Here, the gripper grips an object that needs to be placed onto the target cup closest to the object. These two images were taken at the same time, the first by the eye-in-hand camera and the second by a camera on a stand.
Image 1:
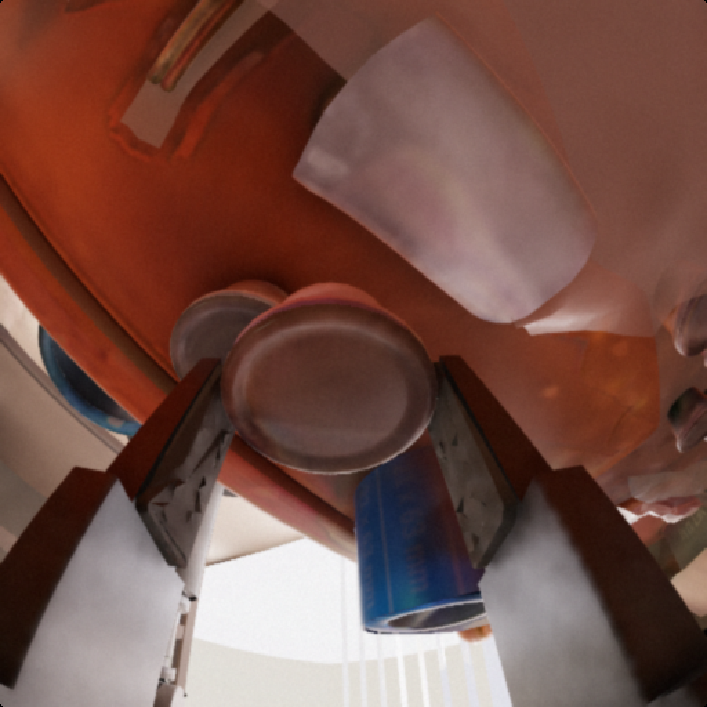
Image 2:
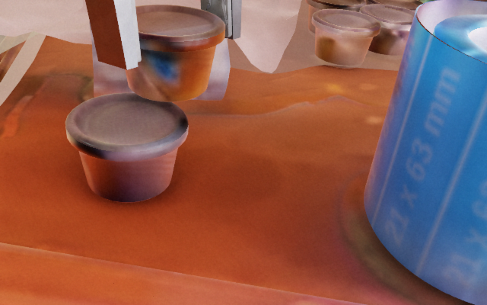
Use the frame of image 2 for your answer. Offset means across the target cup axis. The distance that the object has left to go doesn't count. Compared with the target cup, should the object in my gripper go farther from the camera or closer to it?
It should go closer to the camera.

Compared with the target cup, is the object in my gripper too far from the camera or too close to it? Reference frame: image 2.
It's too far from the camera.

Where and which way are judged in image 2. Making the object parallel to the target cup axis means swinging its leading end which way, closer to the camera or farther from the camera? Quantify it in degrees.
1.0 degrees farther

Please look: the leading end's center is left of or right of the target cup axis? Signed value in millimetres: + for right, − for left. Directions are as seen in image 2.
14.2

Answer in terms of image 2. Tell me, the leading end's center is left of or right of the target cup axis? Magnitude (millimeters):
14.2 mm right
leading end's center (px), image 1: (330, 338)
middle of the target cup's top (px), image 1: (237, 366)
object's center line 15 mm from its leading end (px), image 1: (329, 374)
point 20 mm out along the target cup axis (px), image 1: (217, 417)
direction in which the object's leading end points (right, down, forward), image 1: [-0.04, -0.54, 0.84]
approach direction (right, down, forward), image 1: [-0.04, -0.55, 0.83]
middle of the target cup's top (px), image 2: (128, 117)
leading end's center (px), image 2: (168, 86)
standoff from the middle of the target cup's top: 1.3 mm
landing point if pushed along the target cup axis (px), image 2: (168, 89)
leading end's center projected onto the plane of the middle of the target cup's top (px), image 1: (330, 335)
